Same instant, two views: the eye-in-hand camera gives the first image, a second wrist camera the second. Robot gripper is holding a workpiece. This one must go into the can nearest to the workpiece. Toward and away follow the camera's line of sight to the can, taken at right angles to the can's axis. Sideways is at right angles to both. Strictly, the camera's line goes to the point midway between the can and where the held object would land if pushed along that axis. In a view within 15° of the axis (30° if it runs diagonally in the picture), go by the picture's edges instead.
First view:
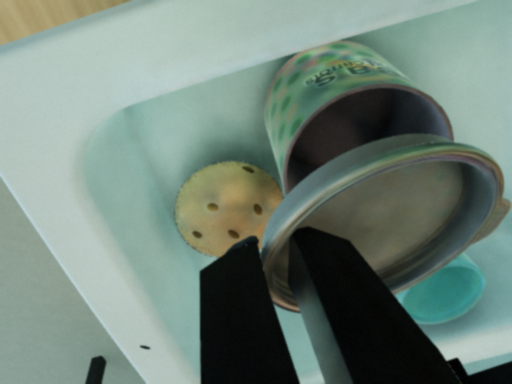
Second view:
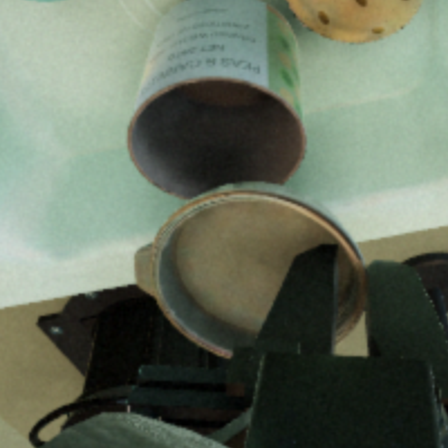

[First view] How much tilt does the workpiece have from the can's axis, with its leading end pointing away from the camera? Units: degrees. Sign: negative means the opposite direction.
-17
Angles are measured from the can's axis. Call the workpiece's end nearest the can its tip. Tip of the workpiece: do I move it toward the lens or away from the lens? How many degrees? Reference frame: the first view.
Away from the lens, 17°
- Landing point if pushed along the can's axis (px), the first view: x=328, y=149
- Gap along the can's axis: 40.9 mm
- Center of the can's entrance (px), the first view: x=368, y=167
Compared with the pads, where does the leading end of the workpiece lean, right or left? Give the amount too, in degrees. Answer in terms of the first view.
0 degrees
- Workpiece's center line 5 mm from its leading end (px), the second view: x=259, y=273
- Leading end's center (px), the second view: x=261, y=261
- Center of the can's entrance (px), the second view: x=218, y=146
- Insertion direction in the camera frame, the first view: [-0.10, -0.55, 0.83]
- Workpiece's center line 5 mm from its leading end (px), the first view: x=374, y=234
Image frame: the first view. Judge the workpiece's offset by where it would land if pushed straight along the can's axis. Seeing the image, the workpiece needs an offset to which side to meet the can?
The right
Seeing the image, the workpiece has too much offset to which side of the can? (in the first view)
The left
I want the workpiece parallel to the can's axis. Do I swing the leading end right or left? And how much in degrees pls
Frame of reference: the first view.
Right, 1 degree
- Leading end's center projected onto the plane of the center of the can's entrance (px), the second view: x=261, y=162
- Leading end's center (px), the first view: x=366, y=220
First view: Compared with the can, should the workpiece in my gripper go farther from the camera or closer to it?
It should go farther from the camera.
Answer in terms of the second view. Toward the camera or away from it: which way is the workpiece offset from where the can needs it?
Away
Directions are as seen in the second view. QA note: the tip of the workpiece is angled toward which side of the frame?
Right
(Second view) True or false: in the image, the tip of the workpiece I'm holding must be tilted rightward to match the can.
False
